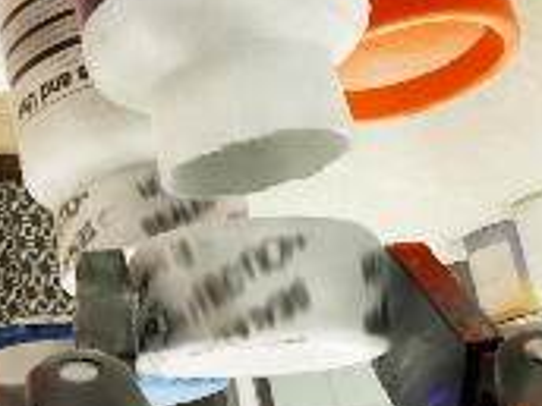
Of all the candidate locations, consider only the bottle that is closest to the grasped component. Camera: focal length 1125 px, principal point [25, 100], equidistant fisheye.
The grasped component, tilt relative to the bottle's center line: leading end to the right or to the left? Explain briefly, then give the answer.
Leading end at [254, 245]
10 mm back along its center line: [258, 311]
If it were straight, that would be at [268, 309]
The difference has a component of 9.9 px to the left
At about 6.73 px/mm, that's 9.9 / 6.73 = 1.5 mm
Its tail end leans asin(1.5 / 10) = 9° that way, so its leading end points to the right
Final answer: Right
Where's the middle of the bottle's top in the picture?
[260, 166]
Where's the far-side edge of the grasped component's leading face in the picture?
[260, 270]
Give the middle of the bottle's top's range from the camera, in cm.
17.2 cm
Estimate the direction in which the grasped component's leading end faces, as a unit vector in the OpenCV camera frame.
[-0.01, -0.93, 0.35]
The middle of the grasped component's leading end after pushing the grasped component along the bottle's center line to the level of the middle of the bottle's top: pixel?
[238, 174]
